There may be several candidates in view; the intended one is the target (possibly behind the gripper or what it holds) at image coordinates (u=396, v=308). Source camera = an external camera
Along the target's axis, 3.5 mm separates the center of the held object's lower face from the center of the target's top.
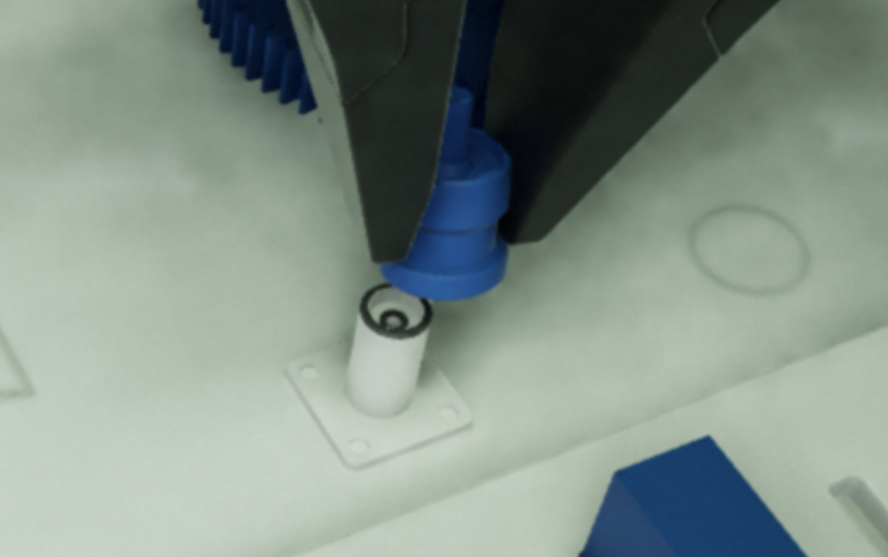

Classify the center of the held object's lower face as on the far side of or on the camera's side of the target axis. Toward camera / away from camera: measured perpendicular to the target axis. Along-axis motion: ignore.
far side
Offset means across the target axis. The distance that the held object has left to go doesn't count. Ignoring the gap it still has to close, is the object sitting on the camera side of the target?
No
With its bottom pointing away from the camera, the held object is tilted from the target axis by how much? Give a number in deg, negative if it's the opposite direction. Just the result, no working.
-15
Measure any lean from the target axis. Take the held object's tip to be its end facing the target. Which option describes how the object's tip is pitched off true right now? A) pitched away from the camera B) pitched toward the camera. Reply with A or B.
B
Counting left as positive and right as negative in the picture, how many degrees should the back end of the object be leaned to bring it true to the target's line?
-7°
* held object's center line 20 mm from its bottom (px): (453, 112)
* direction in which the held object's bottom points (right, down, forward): [0.04, 0.80, 0.60]
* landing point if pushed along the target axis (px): (437, 288)
